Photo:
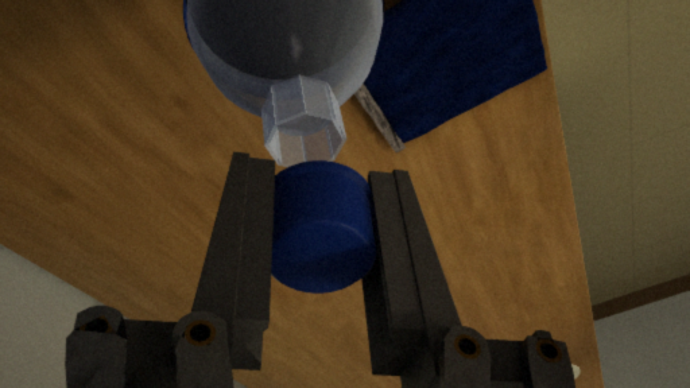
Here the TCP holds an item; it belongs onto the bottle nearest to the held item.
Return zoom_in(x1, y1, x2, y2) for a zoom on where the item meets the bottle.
zoom_in(180, 70, 480, 370)
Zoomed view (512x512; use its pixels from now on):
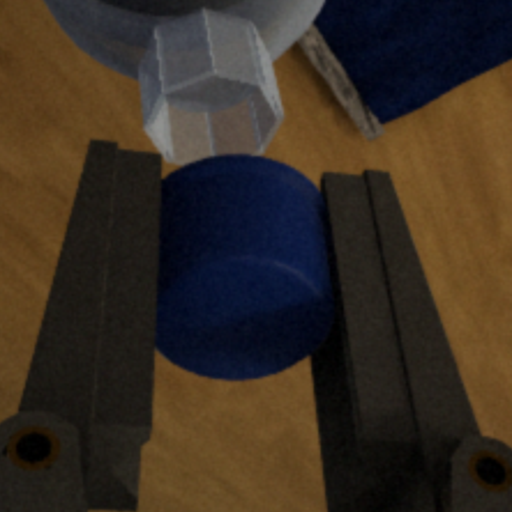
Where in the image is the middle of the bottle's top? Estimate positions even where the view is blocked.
(214, 123)
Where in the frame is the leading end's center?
(234, 229)
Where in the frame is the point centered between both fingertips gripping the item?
(234, 210)
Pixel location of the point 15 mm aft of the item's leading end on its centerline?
(237, 290)
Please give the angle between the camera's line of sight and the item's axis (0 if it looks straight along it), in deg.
43
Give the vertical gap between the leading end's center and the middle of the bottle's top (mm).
30
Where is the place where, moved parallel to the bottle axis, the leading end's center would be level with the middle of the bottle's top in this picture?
(215, 115)
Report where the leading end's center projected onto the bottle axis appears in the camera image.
(232, 237)
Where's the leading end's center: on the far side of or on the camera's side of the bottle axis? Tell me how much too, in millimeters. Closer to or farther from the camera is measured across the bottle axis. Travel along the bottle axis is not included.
2 mm to the camera's side
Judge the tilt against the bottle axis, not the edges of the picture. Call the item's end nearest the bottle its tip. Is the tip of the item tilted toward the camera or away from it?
away
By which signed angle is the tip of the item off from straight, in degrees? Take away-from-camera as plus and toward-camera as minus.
+7°
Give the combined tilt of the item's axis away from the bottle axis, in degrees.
8
